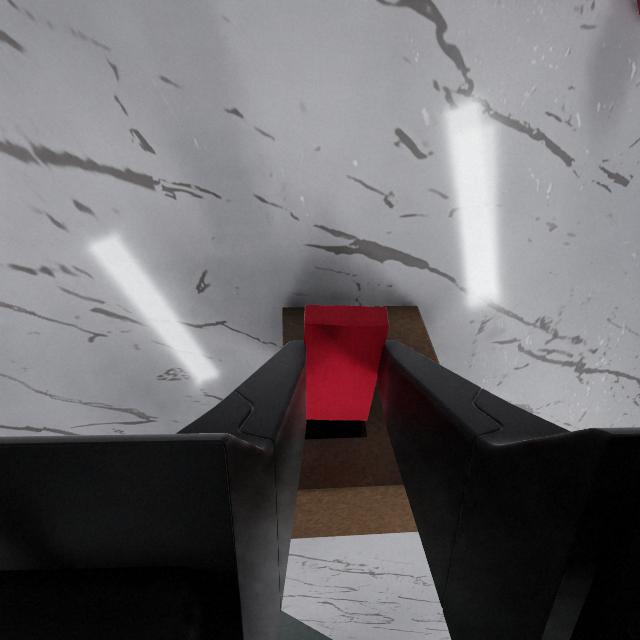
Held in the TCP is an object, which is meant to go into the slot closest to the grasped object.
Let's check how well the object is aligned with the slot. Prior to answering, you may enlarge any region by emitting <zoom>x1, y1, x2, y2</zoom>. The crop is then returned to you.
<zoom>220, 220, 460, 460</zoom>
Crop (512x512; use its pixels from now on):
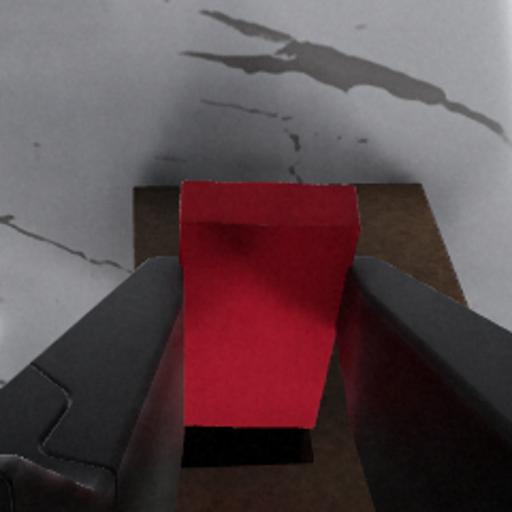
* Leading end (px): [245, 407]
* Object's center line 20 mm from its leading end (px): [254, 327]
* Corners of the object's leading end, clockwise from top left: [177, 386], [311, 389], [315, 430], [176, 427]
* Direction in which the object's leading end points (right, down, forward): [-0.04, 0.67, 0.74]
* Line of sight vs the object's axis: 31°

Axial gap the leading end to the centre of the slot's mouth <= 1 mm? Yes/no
No
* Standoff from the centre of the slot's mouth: 11.4 mm
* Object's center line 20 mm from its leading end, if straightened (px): [255, 311]
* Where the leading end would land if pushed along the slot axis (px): [240, 454]
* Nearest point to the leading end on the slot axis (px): [246, 395]

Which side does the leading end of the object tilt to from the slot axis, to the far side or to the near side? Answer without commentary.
Far side

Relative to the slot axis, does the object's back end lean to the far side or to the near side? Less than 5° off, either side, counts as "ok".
Near side

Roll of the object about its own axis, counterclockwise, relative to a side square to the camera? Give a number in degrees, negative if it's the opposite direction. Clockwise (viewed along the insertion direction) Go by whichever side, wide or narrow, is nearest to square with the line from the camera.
7

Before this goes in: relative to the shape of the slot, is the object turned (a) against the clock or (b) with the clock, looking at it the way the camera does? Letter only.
b

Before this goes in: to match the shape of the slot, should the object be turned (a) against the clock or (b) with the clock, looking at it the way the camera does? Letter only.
a

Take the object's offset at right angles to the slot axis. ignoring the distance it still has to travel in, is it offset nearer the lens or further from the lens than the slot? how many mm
nearer the lens, 2.3 mm

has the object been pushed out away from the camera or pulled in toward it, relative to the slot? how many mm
pulled in toward the camera, 2.3 mm
